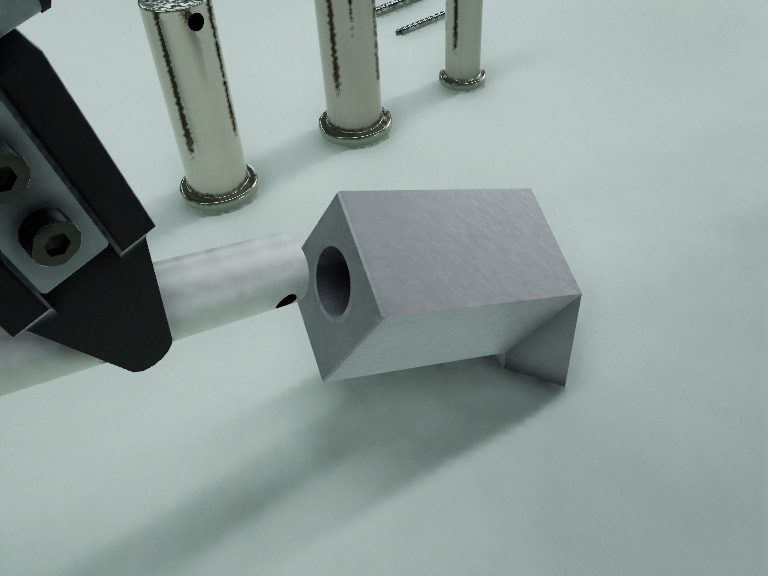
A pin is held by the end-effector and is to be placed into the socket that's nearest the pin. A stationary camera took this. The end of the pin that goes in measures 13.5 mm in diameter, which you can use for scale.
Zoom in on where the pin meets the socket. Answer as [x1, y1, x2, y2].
[70, 160, 420, 510]
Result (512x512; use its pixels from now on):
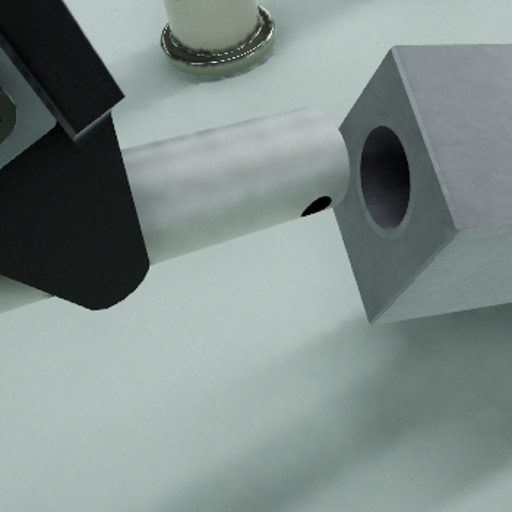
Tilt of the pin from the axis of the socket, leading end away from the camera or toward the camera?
away
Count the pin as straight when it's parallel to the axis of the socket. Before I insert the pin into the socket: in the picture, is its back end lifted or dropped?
Dropped
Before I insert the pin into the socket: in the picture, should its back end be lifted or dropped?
Lifted
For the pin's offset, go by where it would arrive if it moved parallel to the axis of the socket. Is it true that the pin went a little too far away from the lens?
No
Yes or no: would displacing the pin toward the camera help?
No
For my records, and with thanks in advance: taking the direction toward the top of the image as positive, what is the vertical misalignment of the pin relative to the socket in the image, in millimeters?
+3.4 mm
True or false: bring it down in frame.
True
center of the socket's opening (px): x=384, y=178
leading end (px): x=317, y=157
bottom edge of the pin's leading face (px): x=328, y=208
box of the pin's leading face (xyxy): [285, 105, 351, 208]
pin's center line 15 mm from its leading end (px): x=219, y=184
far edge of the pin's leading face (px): x=287, y=162
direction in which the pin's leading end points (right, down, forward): [0.70, -0.23, 0.68]
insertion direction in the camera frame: [0.84, -0.08, 0.53]
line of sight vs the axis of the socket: 62 degrees
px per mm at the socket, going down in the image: 7.4
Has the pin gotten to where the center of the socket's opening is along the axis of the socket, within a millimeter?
no
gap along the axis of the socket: 10.3 mm
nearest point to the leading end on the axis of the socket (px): x=314, y=184
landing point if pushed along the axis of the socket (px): x=387, y=152
